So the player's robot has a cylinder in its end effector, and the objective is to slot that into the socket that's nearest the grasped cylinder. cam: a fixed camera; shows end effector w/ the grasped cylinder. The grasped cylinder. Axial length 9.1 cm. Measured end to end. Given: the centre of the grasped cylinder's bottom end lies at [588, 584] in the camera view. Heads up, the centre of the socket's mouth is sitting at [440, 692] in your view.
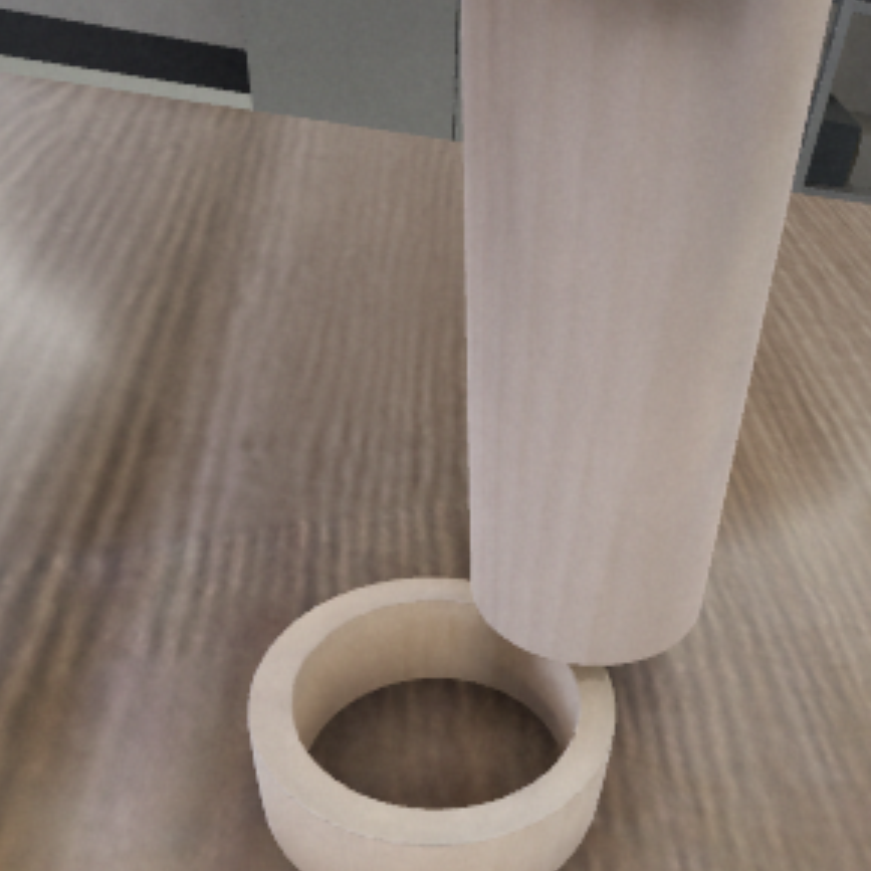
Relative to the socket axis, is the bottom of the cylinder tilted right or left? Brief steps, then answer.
Bottom at [588, 584]
50 mm back along its center line: [629, 176]
If it were straight, that would be at [660, 183]
The difference has a component of 31.5 px left
At about 10.67 px/mm, that's 31.5 / 10.67 = 3.0 mm
Its rear end leans asin(3.0 / 50) = 3° that way, so its bottom points right
Answer: right

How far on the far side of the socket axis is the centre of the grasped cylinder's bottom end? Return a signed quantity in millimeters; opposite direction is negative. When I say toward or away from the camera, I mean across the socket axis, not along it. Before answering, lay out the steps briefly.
Bottom at [588, 584], socket at [440, 692]
Gap along the axis ≈ 3.3 mm
Pushed straight in, it lands at [585, 603]
Its miss has a component of 105.1 px to the far side
Scale that way ≈ 5.55 px/mm
Offset = 105.1 / 5.55 = 18.9 mm
Answer: 18.9

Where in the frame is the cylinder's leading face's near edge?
[585, 665]

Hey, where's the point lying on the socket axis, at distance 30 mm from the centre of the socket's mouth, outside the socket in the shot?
[448, 477]

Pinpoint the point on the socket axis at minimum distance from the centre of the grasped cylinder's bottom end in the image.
[441, 673]

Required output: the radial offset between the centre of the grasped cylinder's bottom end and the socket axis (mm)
25.1 mm
